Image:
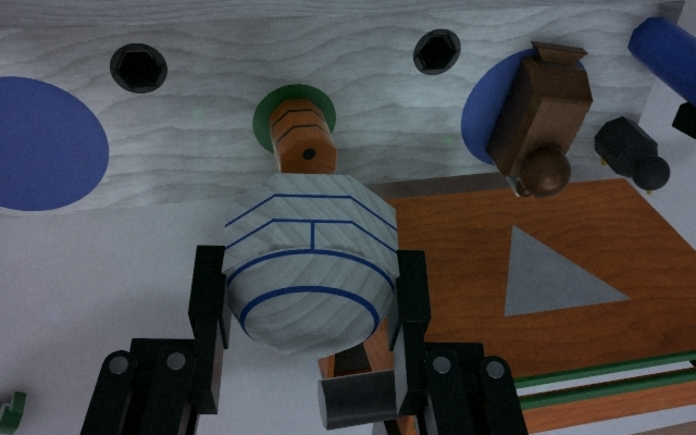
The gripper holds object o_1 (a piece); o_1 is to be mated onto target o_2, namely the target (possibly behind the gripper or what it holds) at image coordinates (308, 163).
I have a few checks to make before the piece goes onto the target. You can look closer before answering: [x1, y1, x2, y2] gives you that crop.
[130, 80, 430, 380]
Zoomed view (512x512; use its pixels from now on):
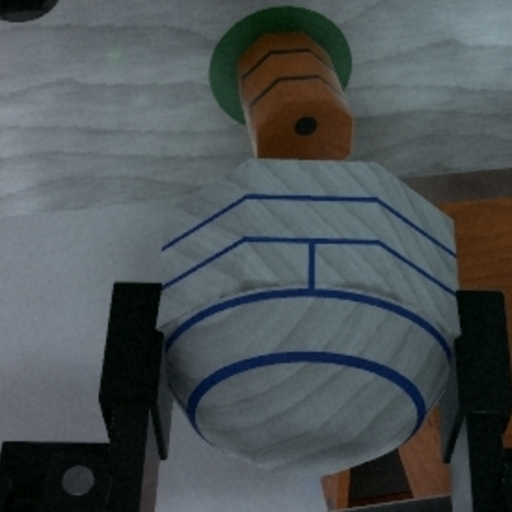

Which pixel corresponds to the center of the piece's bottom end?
[309, 250]

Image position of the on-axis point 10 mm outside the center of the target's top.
[317, 181]

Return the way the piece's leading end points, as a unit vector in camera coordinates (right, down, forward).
[-0.02, -0.79, 0.61]

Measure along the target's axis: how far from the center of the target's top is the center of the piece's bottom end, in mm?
22.5 mm

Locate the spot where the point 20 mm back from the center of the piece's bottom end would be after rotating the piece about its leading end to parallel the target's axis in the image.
[338, 353]

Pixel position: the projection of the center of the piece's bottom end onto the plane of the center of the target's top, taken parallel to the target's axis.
[282, 155]

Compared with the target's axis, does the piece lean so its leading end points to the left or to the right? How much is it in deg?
Right, 14°

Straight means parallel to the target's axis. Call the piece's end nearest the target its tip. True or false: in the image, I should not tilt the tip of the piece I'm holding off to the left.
False

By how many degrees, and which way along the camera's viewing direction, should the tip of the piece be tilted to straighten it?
10° away from the camera

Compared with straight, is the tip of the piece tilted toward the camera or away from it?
The tip is tilted 10° toward the camera.

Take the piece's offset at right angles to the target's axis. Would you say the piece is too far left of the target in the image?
Yes

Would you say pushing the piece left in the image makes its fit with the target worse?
Yes

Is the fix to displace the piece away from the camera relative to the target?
No

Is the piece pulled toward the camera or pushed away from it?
pushed
